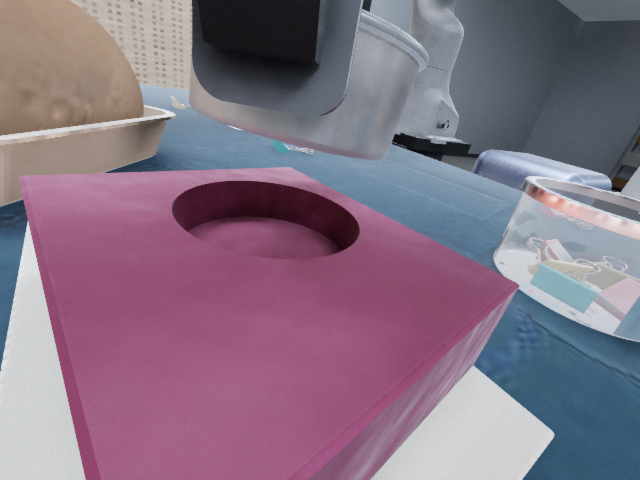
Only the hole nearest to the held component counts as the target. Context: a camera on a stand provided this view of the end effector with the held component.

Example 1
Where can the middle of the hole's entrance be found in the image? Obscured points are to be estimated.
(271, 211)
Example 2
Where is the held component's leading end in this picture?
(292, 132)
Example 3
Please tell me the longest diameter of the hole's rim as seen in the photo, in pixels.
189
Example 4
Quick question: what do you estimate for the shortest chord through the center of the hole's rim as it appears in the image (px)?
75
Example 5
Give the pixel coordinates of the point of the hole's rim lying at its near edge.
(263, 257)
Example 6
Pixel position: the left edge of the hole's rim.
(177, 197)
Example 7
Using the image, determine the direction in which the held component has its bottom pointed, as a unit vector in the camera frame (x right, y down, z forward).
[-0.26, 0.89, 0.38]
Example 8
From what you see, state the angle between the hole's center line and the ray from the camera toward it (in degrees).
67
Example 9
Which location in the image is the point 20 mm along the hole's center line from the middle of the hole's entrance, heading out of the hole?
(281, 136)
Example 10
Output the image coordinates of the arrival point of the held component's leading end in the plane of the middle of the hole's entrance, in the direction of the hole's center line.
(280, 213)
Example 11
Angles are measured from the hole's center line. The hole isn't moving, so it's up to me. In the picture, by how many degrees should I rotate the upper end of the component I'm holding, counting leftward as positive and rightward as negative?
4°
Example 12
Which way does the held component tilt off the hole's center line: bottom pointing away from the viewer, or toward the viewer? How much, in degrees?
3° toward
